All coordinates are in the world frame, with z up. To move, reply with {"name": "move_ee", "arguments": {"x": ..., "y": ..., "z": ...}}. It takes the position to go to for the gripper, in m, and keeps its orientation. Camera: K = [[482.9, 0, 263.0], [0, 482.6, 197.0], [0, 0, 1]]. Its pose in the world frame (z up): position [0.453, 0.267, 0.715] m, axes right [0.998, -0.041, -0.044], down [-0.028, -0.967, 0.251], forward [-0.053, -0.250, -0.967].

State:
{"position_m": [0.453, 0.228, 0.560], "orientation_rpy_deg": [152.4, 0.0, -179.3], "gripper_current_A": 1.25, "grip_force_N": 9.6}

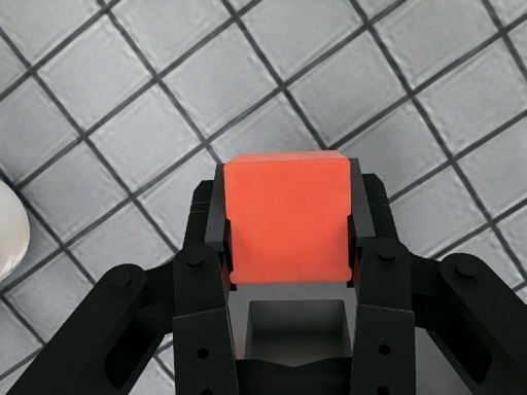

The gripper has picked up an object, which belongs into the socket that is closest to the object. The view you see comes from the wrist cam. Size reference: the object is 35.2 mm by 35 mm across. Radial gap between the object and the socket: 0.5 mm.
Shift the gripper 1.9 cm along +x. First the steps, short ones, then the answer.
Now at [0.453, 0.228, 0.560]
Move by [0.019, 0.000, 0.000]
x: 0.453 + 0.019 = 0.472
y: 0.228 + 0.000 = 0.228
z: 0.560 + 0.000 = 0.560
So: {"name": "move_ee", "arguments": {"x": 0.472, "y": 0.228, "z": 0.560}}

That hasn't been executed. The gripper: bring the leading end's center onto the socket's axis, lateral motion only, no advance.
{"name": "move_ee", "arguments": {"x": 0.455, "y": 0.228, "z": 0.560}}
